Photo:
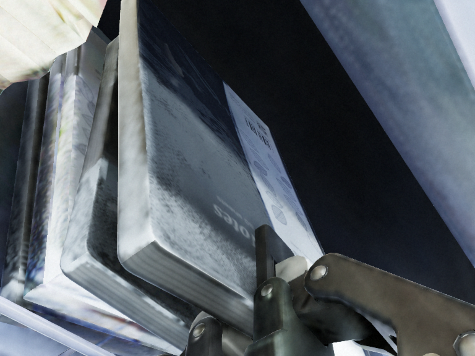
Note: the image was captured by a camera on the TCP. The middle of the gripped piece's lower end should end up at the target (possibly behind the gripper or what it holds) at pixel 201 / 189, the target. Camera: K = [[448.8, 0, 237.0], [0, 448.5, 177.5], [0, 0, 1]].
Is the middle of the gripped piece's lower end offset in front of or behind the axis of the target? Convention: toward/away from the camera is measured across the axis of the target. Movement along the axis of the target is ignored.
in front
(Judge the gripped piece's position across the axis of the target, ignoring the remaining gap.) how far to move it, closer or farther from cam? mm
farther, 24 mm
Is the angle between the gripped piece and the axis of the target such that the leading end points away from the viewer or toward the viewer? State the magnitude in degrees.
0°
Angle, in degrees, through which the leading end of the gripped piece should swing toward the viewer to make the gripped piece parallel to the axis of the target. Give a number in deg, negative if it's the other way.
0
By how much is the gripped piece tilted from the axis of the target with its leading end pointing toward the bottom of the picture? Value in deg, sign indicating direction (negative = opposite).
1
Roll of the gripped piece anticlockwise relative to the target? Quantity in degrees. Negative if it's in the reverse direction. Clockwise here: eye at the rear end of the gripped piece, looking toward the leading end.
4
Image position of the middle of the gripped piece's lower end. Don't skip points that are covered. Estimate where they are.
x=222, y=172
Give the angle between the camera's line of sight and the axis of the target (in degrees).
70°
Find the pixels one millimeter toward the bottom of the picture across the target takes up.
1.7
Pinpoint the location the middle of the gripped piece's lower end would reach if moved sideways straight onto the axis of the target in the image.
x=232, y=167
